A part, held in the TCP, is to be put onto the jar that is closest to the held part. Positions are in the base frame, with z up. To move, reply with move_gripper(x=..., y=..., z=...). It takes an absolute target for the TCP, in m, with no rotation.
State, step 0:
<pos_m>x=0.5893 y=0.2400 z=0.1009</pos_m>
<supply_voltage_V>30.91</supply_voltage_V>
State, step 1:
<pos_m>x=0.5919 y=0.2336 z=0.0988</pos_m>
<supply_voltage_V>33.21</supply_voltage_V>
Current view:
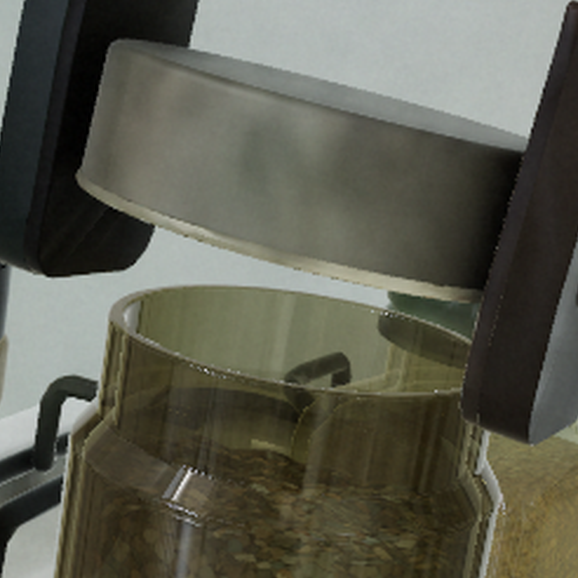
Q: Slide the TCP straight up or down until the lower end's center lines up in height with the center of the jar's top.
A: move_gripper(x=0.5919, y=0.2336, z=0.0881)
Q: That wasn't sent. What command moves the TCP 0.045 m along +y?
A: move_gripper(x=0.5919, y=0.2786, z=0.0988)
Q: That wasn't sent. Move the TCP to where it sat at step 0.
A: move_gripper(x=0.5893, y=0.2400, z=0.1009)
